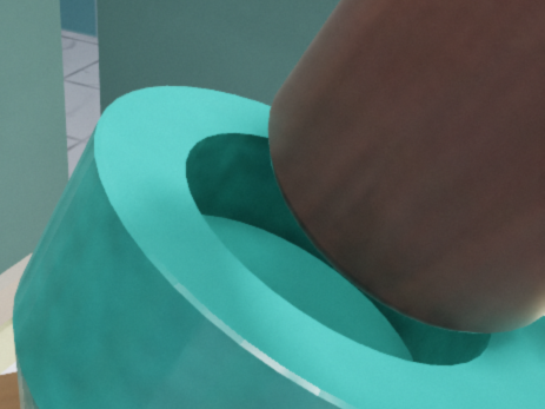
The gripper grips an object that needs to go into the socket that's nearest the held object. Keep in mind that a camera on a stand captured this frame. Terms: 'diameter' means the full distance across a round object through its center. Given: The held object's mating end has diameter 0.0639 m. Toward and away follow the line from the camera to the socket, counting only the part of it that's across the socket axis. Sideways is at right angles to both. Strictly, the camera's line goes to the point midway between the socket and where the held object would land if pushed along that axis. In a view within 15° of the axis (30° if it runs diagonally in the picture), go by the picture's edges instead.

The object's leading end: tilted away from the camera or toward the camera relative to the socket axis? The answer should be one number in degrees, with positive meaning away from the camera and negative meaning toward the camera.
16
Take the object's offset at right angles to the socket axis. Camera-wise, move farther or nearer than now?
Nearer
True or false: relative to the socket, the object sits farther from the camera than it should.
True
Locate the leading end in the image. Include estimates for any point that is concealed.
(409, 195)
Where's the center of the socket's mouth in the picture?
(340, 236)
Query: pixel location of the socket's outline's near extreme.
(289, 303)
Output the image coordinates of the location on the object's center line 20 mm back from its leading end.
(474, 125)
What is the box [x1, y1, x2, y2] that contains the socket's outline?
[185, 133, 491, 365]
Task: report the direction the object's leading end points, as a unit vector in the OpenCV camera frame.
[-0.39, 0.59, 0.71]
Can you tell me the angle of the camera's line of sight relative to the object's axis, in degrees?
55 degrees
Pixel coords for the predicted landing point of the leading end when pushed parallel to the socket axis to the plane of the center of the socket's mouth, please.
(380, 236)
